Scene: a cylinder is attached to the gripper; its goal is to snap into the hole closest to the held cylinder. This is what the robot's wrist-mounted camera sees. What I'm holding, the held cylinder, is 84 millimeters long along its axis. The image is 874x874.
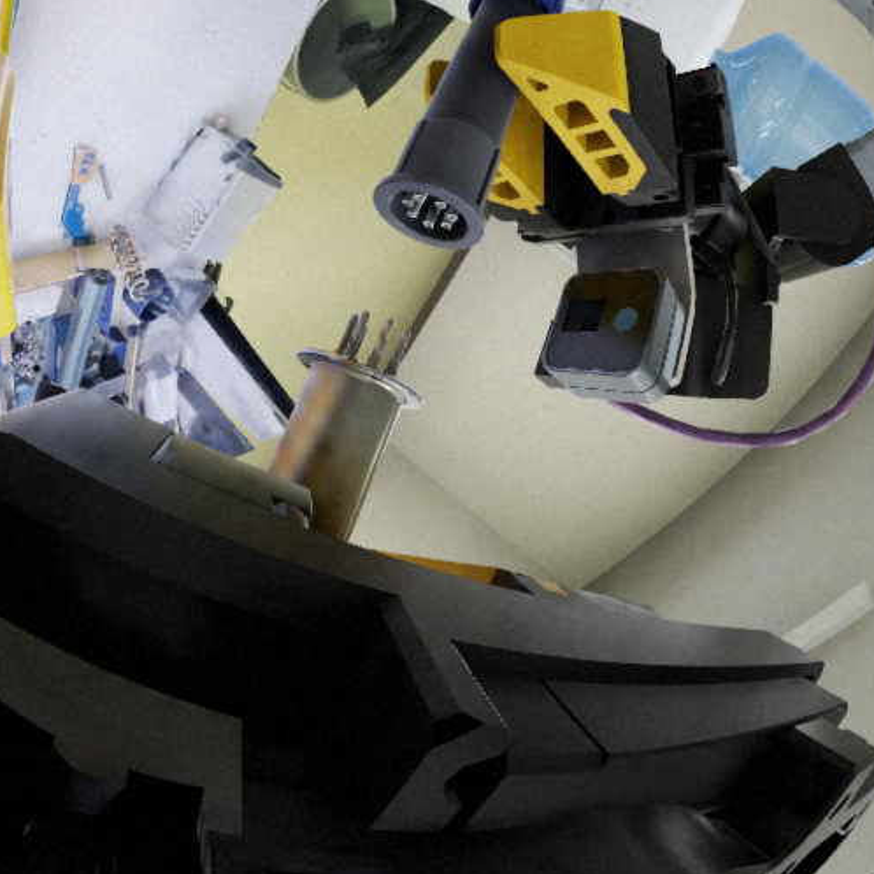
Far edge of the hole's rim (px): [420, 235]
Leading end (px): [382, 325]

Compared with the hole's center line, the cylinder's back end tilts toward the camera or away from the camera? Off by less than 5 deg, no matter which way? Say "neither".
neither

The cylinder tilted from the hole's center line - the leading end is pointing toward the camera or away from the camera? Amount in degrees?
Away, 2 deg
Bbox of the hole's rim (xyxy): [388, 191, 467, 241]
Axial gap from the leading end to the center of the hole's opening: 32 mm
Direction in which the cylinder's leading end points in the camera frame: [0.36, -0.89, 0.28]
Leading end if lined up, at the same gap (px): [379, 332]

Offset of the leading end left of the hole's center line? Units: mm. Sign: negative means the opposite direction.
0
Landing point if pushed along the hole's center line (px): [432, 205]
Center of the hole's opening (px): [427, 217]
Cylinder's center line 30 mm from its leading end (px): [329, 453]

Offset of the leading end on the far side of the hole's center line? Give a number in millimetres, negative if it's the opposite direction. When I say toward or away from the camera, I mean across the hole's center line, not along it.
-7

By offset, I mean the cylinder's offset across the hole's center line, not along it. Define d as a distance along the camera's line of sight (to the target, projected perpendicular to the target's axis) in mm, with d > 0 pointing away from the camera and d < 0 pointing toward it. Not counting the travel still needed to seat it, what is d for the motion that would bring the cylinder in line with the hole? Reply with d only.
7
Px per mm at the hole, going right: 4.0
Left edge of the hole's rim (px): [388, 201]
